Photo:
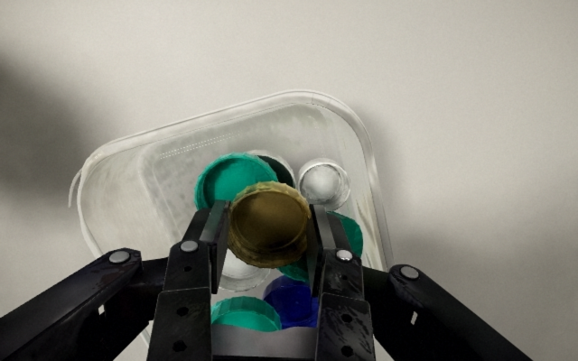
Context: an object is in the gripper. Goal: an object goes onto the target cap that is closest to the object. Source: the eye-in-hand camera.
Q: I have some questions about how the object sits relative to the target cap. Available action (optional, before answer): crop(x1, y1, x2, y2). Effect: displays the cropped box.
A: crop(150, 80, 410, 340)
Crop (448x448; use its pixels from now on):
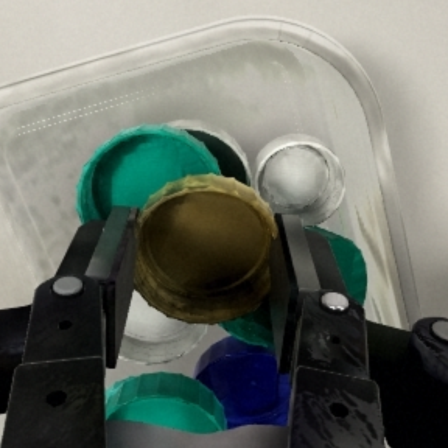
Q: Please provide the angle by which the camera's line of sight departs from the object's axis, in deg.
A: 28.5°
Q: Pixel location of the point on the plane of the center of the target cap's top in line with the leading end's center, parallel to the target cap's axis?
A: (206,236)
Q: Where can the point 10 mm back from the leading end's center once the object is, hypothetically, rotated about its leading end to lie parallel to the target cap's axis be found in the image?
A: (205,255)
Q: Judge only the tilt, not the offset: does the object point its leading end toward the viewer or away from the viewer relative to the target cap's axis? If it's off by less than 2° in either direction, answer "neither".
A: toward
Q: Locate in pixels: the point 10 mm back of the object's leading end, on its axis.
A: (205,257)
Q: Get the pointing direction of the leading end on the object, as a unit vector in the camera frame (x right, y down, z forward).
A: [-0.04, -0.36, 0.93]
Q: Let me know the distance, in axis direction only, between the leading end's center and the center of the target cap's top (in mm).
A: 2 mm
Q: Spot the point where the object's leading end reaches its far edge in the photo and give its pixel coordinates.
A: (194,299)
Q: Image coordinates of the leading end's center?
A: (206,238)
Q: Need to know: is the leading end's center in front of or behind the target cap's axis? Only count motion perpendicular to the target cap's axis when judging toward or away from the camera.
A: behind
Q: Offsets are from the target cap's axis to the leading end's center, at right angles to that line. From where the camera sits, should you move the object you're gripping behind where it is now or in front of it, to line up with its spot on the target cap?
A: In front
